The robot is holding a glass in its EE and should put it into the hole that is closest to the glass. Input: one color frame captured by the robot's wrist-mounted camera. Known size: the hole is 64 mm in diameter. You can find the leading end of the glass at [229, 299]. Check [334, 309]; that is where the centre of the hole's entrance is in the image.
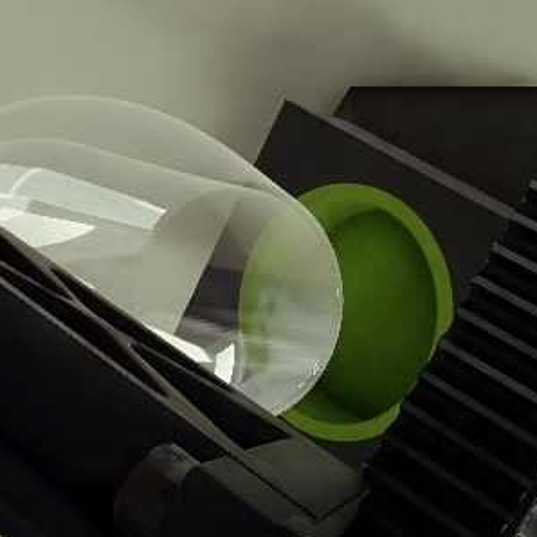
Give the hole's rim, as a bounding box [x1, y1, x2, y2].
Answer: [249, 198, 437, 424]
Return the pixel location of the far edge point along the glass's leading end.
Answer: [131, 289]
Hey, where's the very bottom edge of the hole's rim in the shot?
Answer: [325, 423]
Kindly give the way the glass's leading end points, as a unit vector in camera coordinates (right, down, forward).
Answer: [0.55, 0.15, 0.82]
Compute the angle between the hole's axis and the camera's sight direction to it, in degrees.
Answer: 35°
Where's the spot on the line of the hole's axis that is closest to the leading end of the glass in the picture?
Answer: [208, 296]
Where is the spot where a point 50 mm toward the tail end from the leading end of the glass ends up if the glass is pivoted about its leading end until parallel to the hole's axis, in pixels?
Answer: [58, 282]
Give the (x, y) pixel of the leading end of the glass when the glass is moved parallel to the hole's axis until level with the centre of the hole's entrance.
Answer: [354, 312]
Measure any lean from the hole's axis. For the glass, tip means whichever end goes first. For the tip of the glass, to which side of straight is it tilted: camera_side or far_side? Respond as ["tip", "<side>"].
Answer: ["tip", "far_side"]
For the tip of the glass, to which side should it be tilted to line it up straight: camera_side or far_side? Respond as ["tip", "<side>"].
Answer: ["tip", "camera_side"]
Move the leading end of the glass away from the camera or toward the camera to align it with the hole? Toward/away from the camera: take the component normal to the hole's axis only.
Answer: away
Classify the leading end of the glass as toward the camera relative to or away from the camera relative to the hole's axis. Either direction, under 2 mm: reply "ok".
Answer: toward
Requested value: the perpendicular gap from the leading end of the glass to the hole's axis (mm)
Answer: 7 mm
